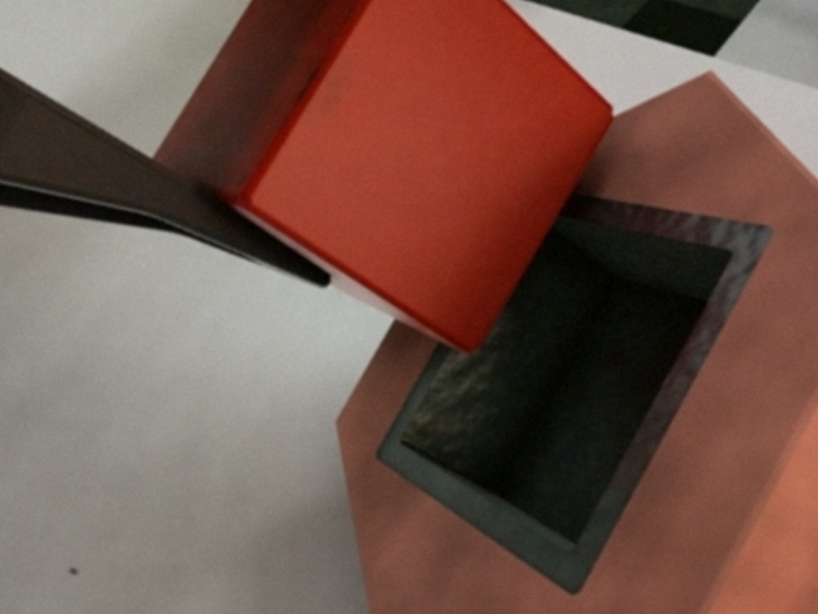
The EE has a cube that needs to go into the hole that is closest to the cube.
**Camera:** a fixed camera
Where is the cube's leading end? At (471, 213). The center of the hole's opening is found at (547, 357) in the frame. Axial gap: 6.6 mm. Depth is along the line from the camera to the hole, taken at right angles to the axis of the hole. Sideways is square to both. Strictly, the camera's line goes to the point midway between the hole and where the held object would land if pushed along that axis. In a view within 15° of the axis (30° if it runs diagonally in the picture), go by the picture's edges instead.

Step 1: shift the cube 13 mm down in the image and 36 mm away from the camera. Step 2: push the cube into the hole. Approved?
No. That move goes the wrong way. Move the cube 13 mm down in the image and 36 mm toward the camera. Then slide it straight in.

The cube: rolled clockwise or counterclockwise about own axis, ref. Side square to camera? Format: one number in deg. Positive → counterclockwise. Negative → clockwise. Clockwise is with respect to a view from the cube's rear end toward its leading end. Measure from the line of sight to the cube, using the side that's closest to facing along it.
12.2
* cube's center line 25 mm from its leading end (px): (376, 140)
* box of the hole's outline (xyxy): [398, 209, 735, 553]
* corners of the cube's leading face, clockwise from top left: (467, 98), (622, 111), (475, 359), (347, 296)
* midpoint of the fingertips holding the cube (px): (406, 153)
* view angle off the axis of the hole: 50.0 degrees
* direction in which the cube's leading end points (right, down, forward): [0.69, 0.46, 0.56]
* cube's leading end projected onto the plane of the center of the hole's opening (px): (494, 230)
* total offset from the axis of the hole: 38 mm
